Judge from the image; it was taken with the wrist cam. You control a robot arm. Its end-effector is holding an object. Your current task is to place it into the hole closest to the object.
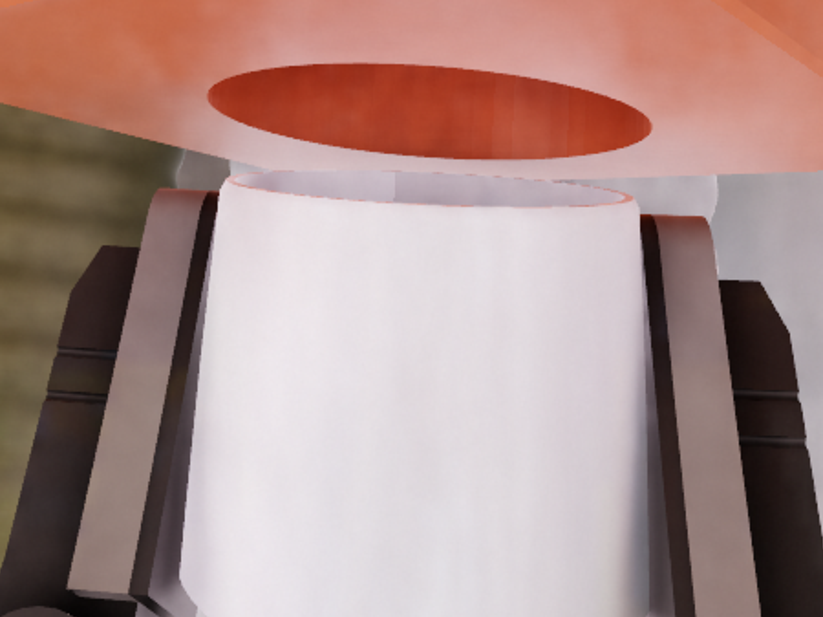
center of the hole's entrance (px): (426, 120)
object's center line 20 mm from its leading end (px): (419, 396)
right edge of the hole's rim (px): (648, 136)
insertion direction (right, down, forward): [0.08, -0.96, 0.27]
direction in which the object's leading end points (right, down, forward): [0.04, -1.00, 0.05]
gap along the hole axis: 7.1 mm
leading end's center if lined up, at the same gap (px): (421, 190)
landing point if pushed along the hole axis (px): (432, 112)
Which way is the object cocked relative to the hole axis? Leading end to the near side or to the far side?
near side
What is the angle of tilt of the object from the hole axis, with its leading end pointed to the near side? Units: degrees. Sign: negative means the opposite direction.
13
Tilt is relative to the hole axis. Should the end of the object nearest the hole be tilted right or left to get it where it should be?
right
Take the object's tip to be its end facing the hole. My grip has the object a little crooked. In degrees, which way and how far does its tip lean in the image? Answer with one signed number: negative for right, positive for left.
2°
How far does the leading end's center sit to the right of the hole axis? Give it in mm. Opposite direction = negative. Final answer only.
0.6
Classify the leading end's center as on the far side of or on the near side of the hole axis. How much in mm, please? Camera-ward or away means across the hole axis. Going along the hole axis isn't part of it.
3.7 mm to the near side
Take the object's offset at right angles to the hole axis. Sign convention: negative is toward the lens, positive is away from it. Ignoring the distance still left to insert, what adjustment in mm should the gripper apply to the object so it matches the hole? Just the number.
3.7
